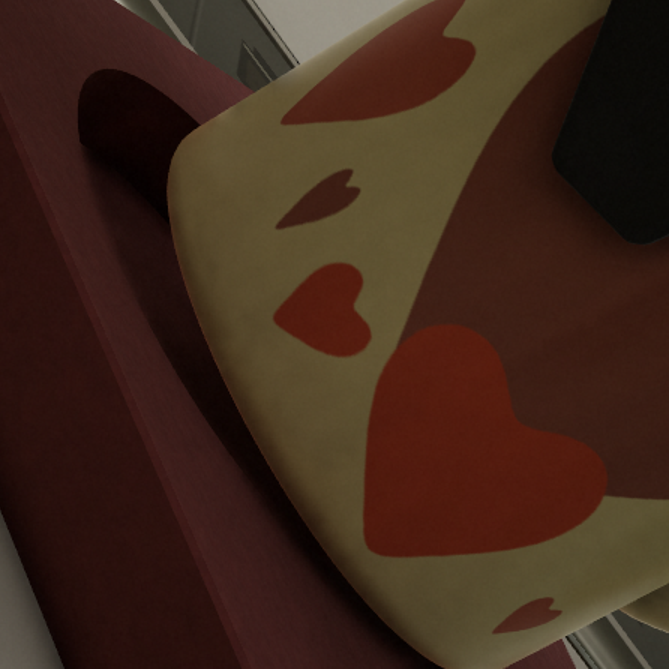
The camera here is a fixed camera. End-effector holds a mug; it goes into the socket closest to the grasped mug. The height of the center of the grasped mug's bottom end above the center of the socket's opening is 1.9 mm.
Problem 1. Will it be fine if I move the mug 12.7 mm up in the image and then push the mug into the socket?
Yes. It's already straight, so go ahead.
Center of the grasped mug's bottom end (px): (327, 408)
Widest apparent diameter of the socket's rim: 625 px
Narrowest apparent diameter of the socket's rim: 173 px
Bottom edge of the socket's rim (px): (426, 600)
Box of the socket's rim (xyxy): [78, 70, 436, 607]
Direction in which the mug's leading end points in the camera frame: [-0.84, 0.49, 0.23]
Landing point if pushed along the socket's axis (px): (315, 415)
